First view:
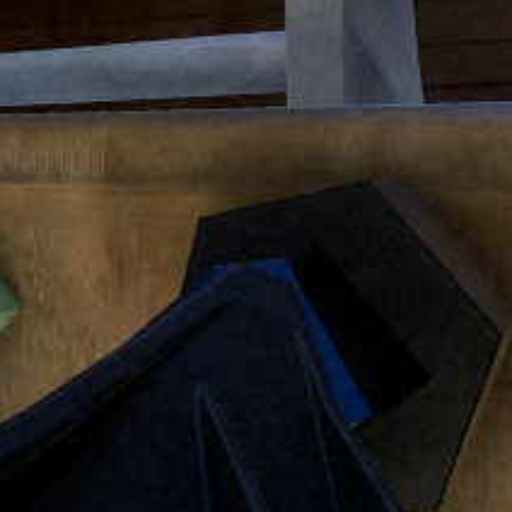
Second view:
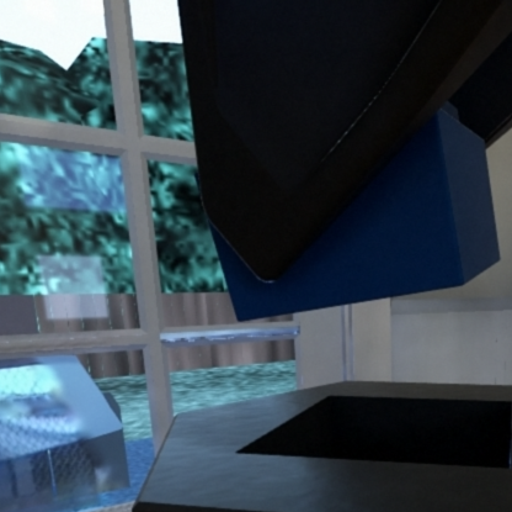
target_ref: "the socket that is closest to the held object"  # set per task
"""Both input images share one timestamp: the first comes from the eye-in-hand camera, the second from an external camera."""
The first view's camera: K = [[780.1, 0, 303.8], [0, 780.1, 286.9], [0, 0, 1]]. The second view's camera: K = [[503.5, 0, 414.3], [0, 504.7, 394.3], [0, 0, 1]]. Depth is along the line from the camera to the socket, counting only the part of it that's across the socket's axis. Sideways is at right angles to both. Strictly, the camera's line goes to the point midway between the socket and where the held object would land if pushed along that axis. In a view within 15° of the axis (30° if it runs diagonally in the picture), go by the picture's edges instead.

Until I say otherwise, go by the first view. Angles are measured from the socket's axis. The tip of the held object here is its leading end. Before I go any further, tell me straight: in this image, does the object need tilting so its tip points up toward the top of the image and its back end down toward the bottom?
Yes
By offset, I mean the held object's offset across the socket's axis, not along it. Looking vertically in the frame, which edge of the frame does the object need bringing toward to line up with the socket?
The bottom edge
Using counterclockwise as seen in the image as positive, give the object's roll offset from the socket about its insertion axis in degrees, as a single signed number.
-7
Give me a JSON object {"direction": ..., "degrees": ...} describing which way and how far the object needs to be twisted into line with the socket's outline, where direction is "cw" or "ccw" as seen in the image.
{"direction": "ccw", "degrees": 7}
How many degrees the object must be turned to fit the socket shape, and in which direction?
7° counterclockwise
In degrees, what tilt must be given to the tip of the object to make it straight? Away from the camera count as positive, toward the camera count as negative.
+8°
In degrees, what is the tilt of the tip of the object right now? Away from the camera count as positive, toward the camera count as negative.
-8°
